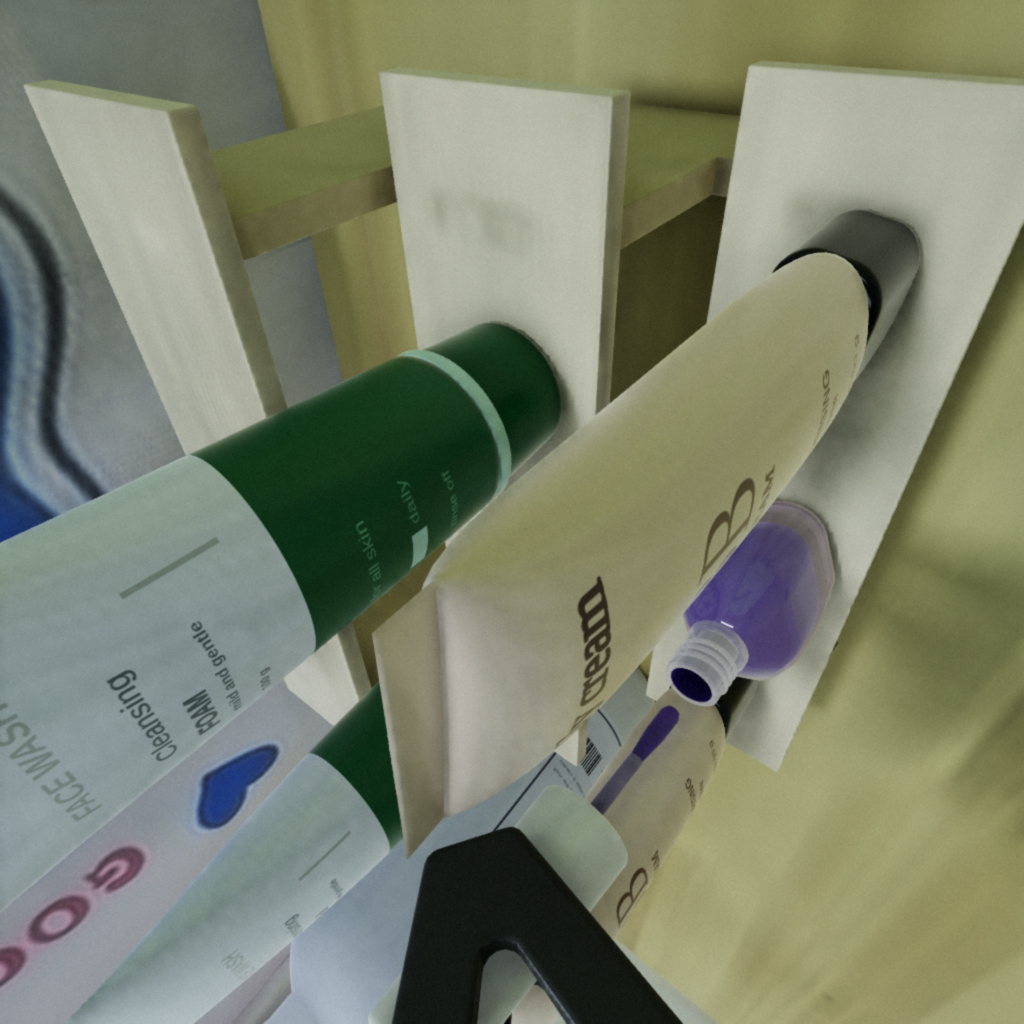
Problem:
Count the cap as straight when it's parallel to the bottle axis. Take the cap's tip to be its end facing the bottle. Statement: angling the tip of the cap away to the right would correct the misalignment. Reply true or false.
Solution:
false
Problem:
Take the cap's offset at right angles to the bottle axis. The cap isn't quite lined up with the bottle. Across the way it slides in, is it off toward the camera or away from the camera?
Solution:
toward
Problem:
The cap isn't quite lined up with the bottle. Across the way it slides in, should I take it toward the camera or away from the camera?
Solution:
away
